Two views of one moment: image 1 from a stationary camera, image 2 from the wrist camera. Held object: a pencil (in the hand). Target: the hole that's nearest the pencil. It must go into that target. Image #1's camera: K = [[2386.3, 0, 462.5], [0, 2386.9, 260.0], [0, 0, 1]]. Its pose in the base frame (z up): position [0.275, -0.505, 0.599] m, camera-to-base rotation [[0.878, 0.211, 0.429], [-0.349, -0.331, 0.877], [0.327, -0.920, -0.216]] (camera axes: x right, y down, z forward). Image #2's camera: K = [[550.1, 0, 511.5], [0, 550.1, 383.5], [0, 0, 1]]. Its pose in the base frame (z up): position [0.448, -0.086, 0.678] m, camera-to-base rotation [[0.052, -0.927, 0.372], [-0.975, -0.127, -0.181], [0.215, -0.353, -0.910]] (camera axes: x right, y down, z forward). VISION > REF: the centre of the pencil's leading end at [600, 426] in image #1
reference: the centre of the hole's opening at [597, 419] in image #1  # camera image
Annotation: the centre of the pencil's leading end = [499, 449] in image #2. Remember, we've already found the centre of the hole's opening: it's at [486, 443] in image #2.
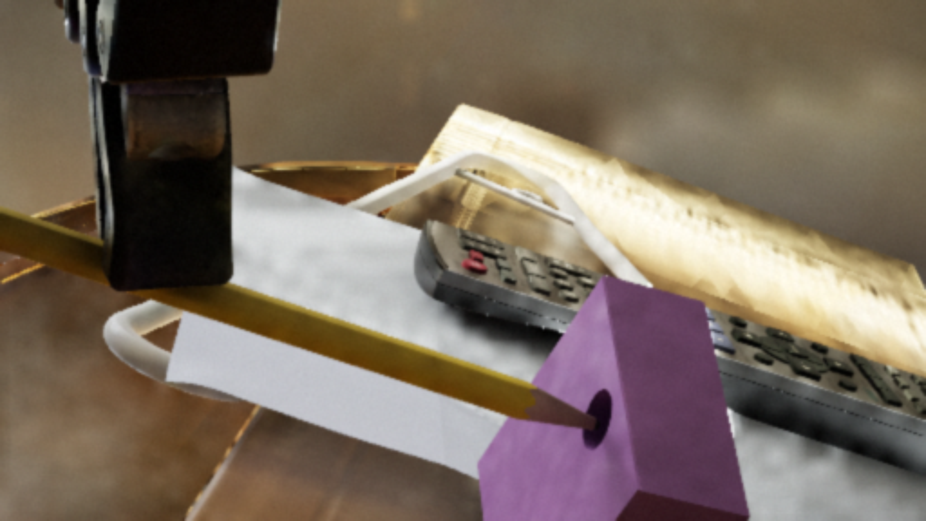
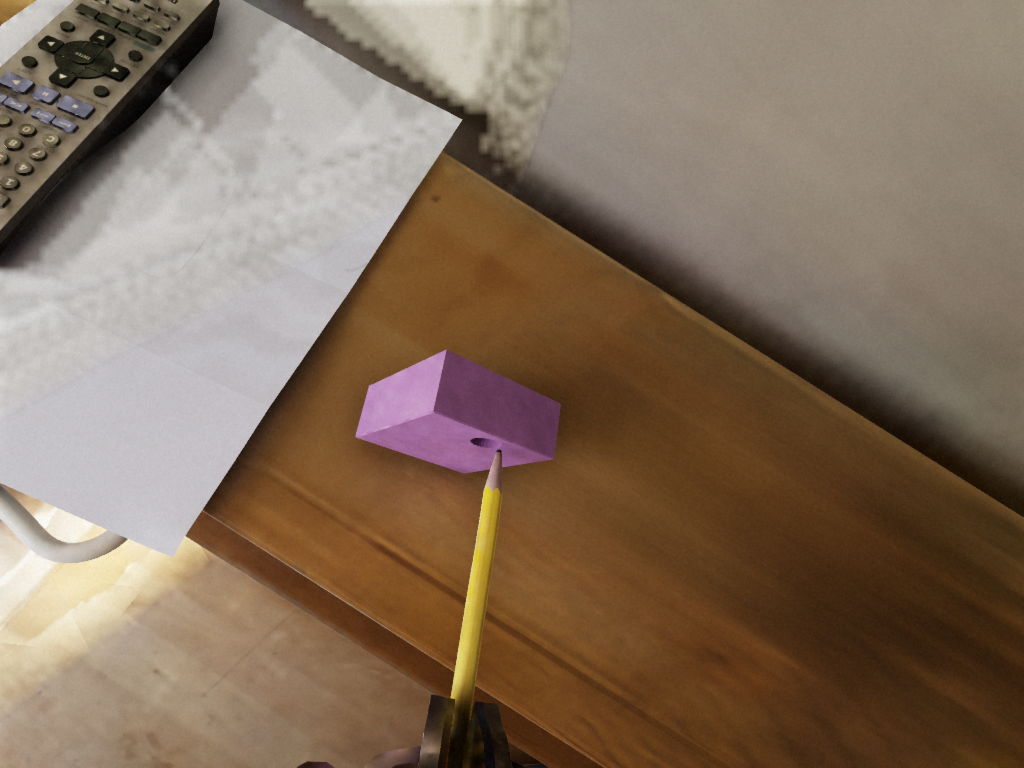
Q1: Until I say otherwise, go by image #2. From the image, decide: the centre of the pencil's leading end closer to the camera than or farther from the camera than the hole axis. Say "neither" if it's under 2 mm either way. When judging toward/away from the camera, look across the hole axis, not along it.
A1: neither
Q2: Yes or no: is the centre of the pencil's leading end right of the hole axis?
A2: yes
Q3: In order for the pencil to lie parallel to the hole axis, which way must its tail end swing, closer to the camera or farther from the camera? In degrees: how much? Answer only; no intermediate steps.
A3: farther, 4°
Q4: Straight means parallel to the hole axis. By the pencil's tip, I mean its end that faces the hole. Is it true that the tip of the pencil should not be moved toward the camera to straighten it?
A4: No
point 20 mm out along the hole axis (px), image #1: [504, 396]
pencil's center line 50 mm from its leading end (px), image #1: [366, 350]
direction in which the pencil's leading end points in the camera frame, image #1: [0.89, 0.31, 0.35]
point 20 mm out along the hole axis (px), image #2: [477, 495]
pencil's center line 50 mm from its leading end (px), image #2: [477, 588]
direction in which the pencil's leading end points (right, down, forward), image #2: [0.14, -0.88, 0.45]
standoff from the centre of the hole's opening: 1 mm
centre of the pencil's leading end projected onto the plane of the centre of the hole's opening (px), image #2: [499, 445]
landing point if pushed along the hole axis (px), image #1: [606, 428]
